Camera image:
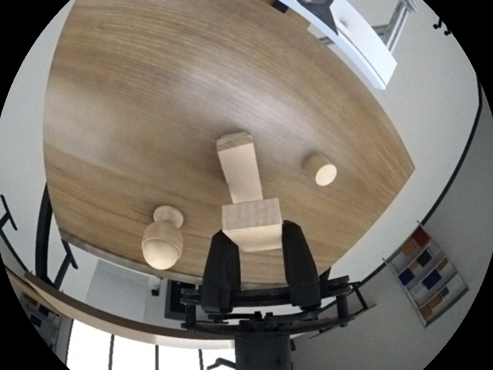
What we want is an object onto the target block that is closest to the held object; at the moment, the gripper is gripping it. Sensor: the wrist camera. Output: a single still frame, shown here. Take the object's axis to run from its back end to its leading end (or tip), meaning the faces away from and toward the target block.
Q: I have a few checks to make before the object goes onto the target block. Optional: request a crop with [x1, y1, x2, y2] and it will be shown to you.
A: [170, 100, 380, 310]
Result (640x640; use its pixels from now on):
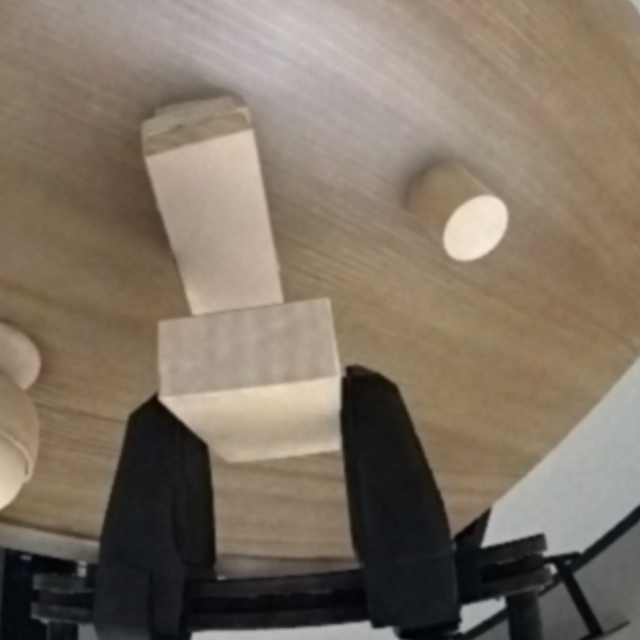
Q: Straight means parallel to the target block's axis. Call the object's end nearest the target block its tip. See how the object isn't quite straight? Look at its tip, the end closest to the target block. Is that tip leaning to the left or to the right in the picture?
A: Right
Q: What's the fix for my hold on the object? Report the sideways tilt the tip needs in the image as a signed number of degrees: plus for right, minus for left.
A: -10.5°
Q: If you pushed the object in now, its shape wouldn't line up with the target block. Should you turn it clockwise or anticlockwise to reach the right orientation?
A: Turn it clockwise.
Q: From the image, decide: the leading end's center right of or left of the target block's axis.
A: Right
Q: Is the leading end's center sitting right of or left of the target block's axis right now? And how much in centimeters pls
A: 0.13 cm right
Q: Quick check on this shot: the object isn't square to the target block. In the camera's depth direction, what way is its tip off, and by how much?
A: Toward the camera, 23.1°
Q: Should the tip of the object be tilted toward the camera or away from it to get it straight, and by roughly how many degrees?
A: Away from the camera, 23.1°
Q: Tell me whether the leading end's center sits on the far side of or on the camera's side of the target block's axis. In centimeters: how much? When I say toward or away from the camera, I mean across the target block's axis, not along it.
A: 0.51 cm to the far side
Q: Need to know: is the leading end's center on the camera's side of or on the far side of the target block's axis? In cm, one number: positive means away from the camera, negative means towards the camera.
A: 0.51
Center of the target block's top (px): (220, 237)
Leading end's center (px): (264, 367)
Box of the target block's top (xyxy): [142, 129, 284, 326]
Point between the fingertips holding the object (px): (267, 394)
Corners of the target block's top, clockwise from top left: (142, 156), (254, 129), (284, 304), (192, 326)
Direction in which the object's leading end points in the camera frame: [-0.06, -0.84, 0.53]
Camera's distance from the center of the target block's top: 15.3 cm
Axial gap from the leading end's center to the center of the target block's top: 4.89 cm
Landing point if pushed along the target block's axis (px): (229, 250)
